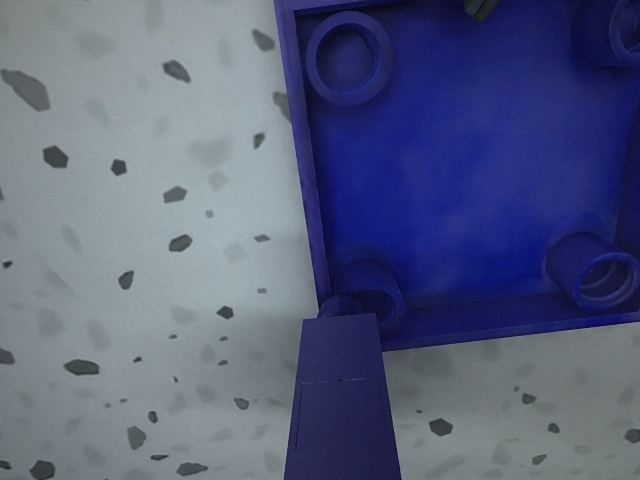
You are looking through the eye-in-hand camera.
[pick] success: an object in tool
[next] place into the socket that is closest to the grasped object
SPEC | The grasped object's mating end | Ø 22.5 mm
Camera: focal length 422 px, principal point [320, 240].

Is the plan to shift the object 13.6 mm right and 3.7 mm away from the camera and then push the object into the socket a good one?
Not yet. Tilt the object's rear end 3° right, pivoting on its leading end. Then make that move, and push it straight in.

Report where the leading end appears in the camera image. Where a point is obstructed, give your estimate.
[342, 312]

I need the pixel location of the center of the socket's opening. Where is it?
[371, 311]

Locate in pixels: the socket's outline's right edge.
[396, 306]

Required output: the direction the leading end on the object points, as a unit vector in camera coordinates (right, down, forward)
[0.03, -0.40, 0.92]

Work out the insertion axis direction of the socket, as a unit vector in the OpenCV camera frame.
[-0.03, -0.40, 0.91]

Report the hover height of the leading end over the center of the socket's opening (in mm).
1.6

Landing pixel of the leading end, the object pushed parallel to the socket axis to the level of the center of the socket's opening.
[341, 310]

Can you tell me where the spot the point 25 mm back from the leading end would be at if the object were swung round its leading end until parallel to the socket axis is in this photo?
[346, 345]

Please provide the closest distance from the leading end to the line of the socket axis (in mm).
14.1
